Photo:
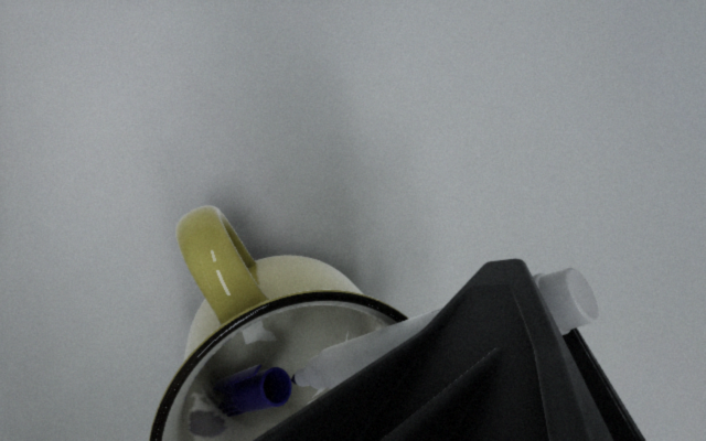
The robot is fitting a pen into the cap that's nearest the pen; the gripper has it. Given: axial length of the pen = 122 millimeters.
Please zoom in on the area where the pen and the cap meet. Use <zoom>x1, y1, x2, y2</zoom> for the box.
<zoom>240, 310, 360, 430</zoom>
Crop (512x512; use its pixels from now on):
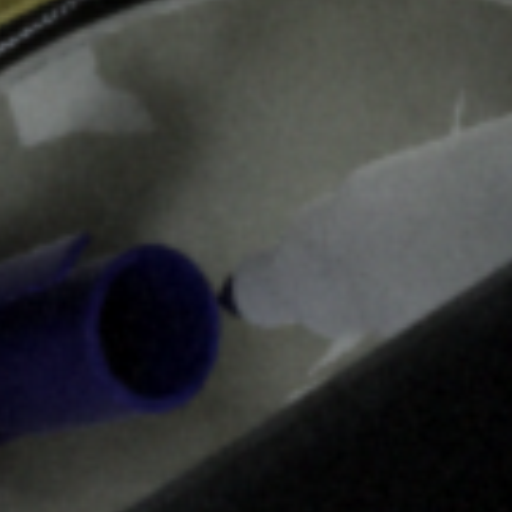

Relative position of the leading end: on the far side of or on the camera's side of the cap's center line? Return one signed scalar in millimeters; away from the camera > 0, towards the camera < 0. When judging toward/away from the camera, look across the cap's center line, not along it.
4.3

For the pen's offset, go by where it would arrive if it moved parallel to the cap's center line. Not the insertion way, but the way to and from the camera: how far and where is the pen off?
4.3 mm too far from the camera

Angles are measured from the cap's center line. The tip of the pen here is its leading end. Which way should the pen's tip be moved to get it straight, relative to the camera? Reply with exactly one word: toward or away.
toward

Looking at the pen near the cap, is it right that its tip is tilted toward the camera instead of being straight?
No

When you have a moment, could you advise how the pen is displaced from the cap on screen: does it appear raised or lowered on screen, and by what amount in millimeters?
Raised, 0.8 mm
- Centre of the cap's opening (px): (156, 326)
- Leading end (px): (223, 299)
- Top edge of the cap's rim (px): (144, 257)
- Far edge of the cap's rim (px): (210, 311)
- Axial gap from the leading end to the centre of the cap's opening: 5.5 mm
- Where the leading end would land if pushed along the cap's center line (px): (190, 308)
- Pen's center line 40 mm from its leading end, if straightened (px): (506, 221)
